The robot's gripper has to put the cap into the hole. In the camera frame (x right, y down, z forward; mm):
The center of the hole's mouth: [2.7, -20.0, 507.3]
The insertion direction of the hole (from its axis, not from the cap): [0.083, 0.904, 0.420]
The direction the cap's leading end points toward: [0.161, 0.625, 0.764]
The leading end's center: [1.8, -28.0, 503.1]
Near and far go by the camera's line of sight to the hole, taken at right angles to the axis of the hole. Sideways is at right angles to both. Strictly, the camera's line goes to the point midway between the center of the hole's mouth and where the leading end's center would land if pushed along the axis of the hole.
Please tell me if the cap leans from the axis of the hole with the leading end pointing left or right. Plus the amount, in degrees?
6° right
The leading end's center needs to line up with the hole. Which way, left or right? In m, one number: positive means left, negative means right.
-0.0002
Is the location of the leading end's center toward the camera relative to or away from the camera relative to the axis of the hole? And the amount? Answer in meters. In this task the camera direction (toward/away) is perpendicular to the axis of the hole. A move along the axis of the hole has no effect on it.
0.0005 m toward
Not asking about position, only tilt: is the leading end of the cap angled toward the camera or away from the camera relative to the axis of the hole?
away
